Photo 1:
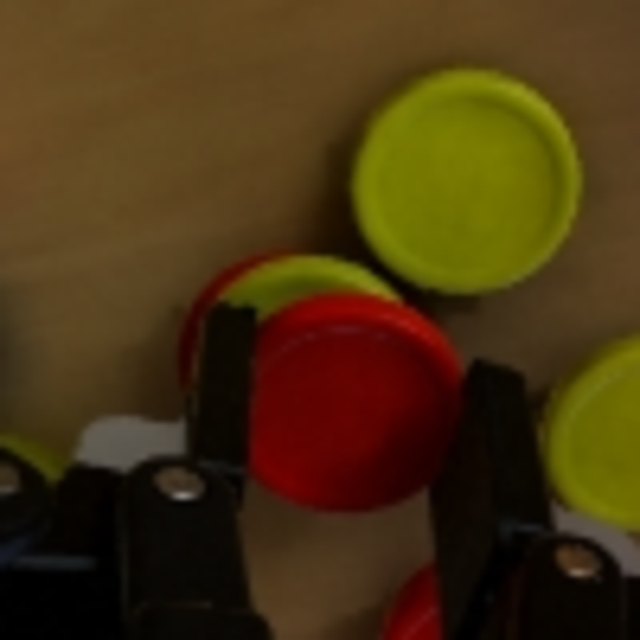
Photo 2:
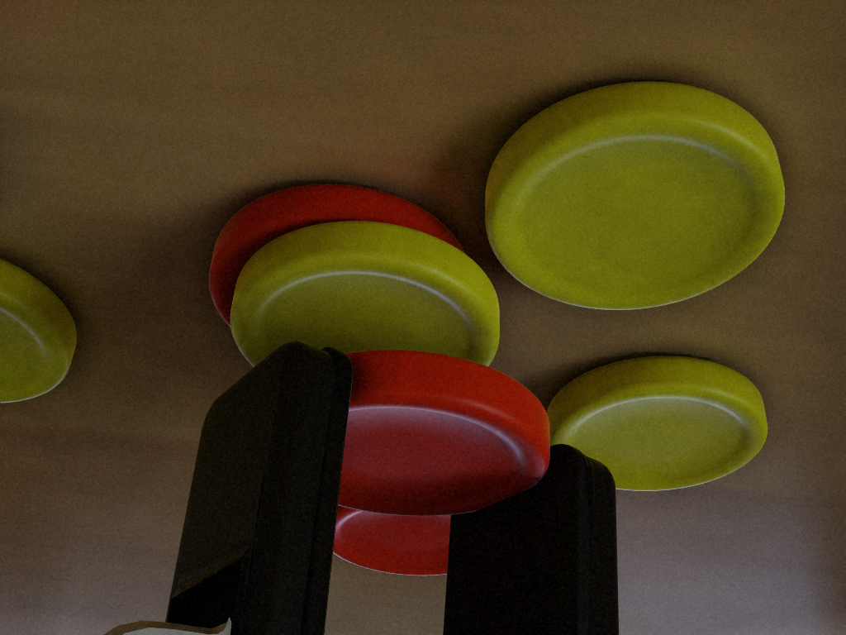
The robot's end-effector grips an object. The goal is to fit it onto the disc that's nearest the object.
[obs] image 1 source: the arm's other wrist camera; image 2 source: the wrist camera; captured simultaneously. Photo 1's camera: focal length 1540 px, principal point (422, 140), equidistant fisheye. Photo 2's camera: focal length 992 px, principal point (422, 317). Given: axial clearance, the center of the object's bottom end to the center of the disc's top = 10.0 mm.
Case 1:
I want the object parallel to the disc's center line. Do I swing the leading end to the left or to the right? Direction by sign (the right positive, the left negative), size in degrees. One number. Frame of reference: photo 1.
+1

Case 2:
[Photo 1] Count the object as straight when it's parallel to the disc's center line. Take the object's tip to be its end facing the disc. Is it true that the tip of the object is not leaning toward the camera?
No

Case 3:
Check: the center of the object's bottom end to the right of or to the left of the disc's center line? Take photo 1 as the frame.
Right

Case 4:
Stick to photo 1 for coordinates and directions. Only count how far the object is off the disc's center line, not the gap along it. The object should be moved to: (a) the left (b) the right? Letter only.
a

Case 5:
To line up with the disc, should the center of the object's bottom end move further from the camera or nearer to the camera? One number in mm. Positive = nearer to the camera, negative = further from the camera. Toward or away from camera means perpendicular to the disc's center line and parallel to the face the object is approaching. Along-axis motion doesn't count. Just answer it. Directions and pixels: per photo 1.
-2

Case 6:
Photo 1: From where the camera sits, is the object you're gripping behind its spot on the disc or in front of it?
In front
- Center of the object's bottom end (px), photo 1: (344, 395)
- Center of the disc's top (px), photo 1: (308, 374)
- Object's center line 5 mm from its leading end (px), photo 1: (345, 415)
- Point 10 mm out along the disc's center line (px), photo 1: (306, 408)
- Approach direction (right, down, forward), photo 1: [-0.05, -0.31, 0.95]
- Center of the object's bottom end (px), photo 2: (406, 418)
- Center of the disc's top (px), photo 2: (364, 343)
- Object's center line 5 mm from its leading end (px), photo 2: (403, 459)
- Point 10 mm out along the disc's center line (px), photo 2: (357, 416)
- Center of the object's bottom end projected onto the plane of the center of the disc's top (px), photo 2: (410, 344)
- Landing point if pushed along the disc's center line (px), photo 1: (344, 361)
